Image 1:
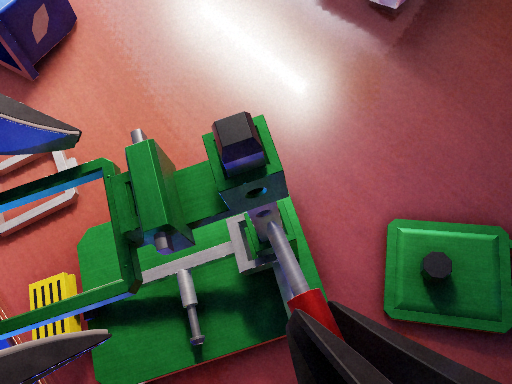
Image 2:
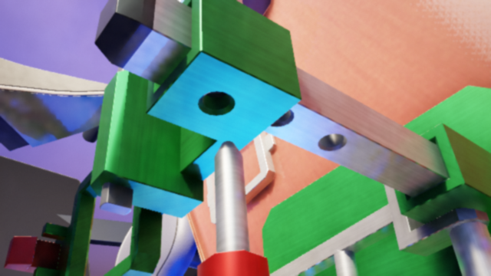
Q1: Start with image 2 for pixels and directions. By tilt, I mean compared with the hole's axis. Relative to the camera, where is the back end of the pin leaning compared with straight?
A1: Toward the camera
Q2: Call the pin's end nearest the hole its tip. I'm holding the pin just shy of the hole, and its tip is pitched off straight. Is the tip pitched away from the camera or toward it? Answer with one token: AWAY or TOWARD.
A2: AWAY
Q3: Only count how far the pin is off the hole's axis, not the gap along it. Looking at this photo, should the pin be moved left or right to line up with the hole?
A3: It should be moved left.
